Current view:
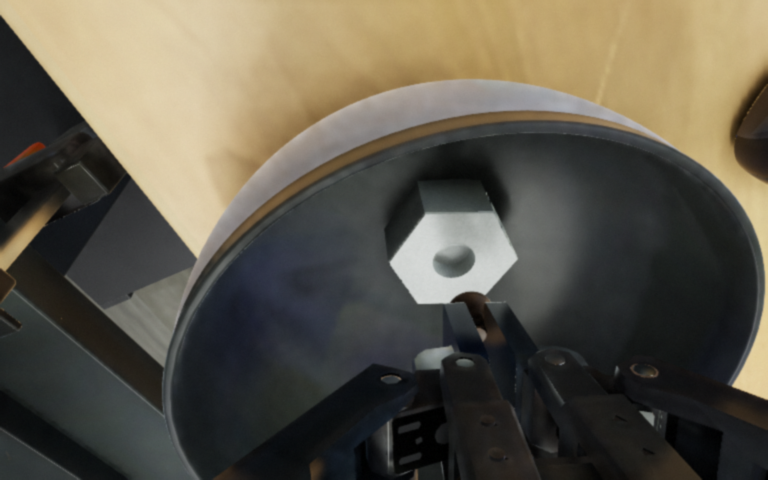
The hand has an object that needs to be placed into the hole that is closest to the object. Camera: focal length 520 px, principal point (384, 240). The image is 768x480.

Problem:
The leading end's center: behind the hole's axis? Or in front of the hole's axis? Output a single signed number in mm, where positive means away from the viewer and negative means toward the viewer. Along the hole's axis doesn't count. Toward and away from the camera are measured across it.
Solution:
3.6
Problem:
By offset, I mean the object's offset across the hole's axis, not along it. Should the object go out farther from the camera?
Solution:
No
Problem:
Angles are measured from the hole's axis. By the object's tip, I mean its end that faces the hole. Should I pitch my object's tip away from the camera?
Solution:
No.
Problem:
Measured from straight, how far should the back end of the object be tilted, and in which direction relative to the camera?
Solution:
5.7°, away from the camera
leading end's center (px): (469, 308)
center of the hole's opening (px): (453, 261)
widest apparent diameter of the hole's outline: 43 px
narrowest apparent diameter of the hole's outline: 33 px
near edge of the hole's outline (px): (449, 244)
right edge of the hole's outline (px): (474, 255)
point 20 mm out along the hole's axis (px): (464, 296)
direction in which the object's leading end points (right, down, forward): [-0.02, -0.50, 0.87]
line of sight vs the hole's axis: 39.1 degrees
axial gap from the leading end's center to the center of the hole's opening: 22.5 mm
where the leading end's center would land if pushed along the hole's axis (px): (457, 268)
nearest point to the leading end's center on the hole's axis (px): (465, 301)
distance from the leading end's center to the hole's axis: 3.6 mm
